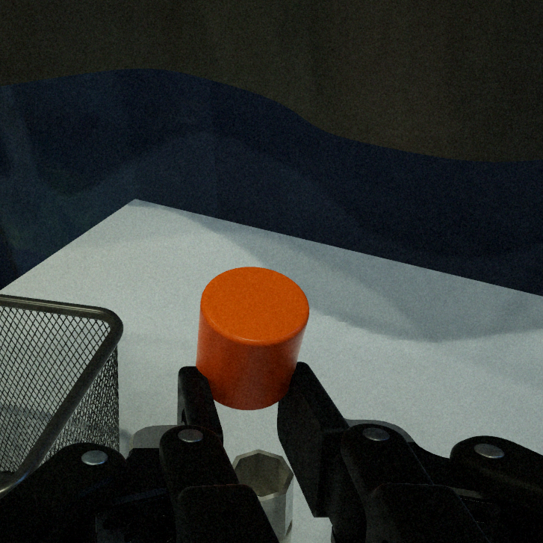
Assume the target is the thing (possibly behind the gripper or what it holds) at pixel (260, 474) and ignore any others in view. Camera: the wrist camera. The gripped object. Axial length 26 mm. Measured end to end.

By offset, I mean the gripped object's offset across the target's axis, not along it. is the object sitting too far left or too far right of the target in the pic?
too far left

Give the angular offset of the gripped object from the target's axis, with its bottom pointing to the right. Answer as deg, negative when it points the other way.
-7

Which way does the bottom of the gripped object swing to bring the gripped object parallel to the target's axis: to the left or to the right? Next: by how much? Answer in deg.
7 deg right

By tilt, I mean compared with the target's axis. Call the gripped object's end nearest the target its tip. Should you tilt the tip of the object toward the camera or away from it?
toward

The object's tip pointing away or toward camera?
away

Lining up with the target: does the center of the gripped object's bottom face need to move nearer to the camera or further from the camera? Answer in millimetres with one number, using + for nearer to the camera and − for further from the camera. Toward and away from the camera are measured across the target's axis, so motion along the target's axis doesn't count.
-2

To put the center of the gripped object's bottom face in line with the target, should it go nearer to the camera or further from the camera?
Further
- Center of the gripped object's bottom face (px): (243,372)
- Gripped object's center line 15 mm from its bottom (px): (249,334)
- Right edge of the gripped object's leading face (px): (291,375)
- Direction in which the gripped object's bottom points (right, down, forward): [0.05, 0.67, 0.74]
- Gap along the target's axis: 42 mm
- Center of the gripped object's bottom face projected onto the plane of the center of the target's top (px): (247,478)
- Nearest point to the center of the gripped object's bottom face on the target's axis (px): (258,367)
